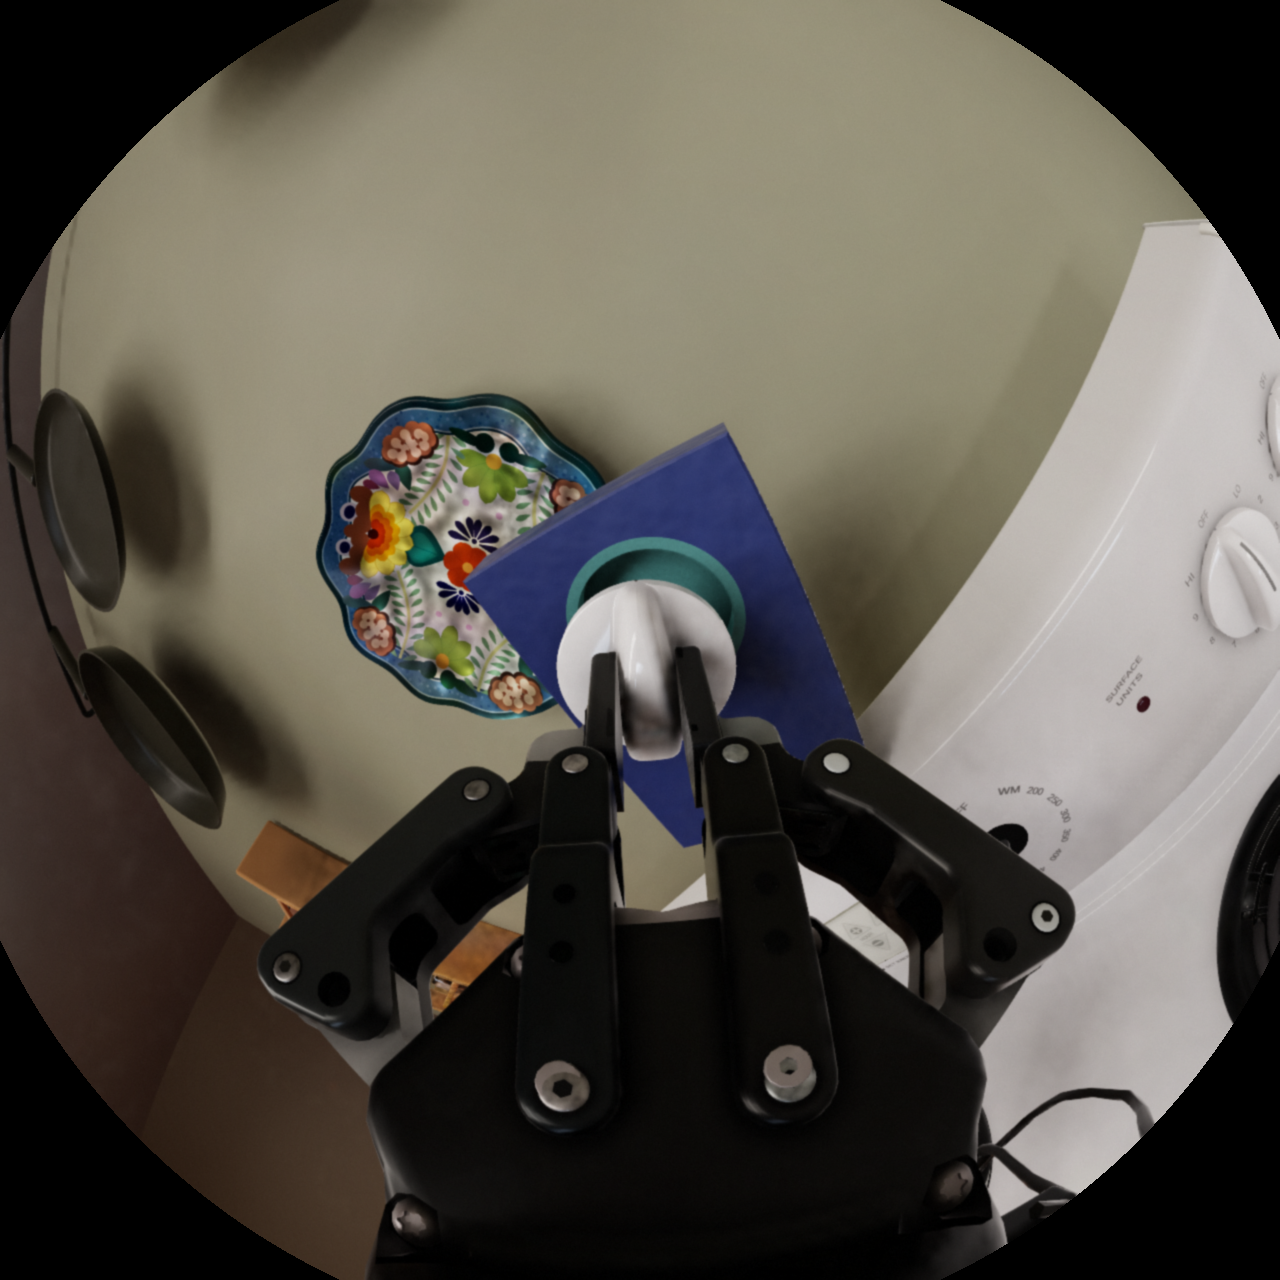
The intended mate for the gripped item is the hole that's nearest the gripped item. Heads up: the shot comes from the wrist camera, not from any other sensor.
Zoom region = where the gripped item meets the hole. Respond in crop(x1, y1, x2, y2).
crop(470, 460, 820, 810)
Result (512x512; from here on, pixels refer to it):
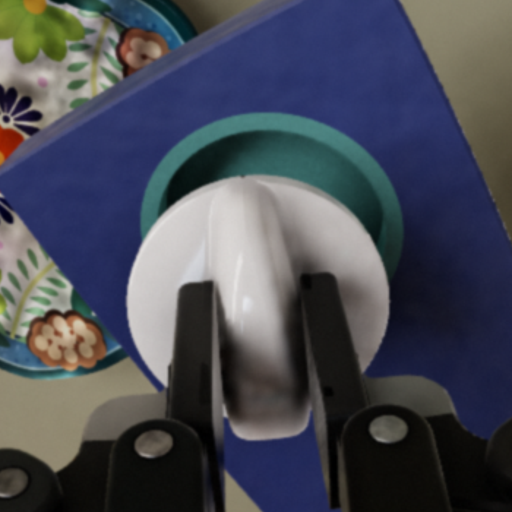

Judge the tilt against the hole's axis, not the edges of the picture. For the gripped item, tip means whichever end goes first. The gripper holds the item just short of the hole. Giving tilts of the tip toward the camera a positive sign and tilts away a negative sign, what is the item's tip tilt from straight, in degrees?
-11.9°

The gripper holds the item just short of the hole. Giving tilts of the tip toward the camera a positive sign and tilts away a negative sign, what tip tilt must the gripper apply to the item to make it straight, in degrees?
+11.9°

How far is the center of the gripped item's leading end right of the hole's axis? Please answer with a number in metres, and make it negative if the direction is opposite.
-0.001

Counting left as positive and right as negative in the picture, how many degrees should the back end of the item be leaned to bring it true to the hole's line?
4.6°
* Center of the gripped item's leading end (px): (258, 299)
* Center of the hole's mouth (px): (270, 237)
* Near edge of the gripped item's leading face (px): (275, 175)
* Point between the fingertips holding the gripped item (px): (263, 322)
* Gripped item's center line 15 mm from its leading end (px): (259, 333)
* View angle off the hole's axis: 30.8 degrees
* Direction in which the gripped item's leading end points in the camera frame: [0.00, -0.37, 0.93]
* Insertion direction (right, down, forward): [0.10, -0.54, 0.84]
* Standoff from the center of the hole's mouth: 0.024 m
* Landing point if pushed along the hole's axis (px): (267, 238)
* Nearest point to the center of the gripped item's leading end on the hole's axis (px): (260, 298)
